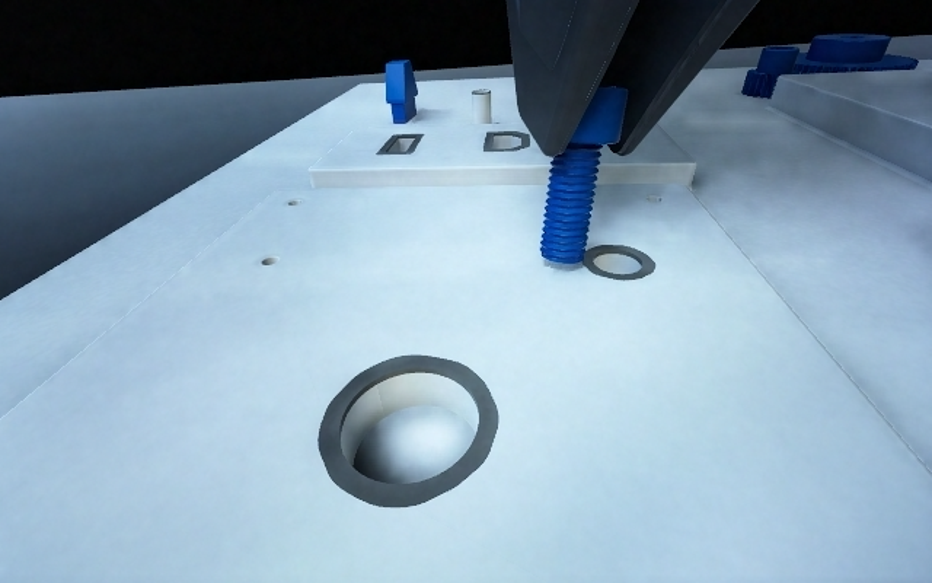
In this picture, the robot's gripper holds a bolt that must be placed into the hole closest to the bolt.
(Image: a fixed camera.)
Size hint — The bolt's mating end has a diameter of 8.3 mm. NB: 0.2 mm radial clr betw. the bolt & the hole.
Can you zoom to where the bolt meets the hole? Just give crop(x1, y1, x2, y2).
crop(440, 90, 690, 340)
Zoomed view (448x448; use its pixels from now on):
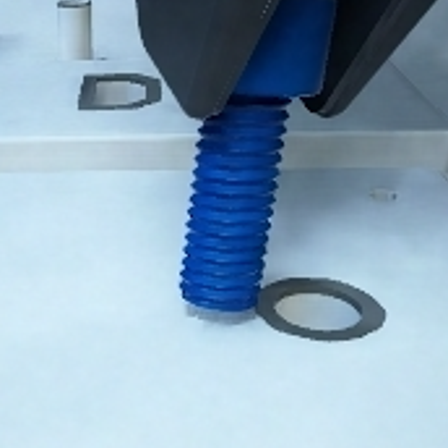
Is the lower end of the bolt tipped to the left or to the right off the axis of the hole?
left
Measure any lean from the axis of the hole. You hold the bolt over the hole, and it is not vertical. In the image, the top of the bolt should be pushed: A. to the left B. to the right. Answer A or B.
A
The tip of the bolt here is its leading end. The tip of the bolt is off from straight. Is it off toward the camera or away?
toward
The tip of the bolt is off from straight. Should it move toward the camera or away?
away
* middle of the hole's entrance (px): (317, 307)
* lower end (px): (217, 296)
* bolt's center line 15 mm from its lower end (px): (239, 147)
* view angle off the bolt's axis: 72°
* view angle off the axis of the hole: 60°
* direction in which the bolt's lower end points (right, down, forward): [-0.04, 0.91, 0.41]
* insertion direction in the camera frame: [0.05, 0.81, 0.58]
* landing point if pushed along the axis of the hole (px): (216, 311)
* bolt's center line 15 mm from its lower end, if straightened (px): (230, 155)
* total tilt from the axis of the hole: 12°
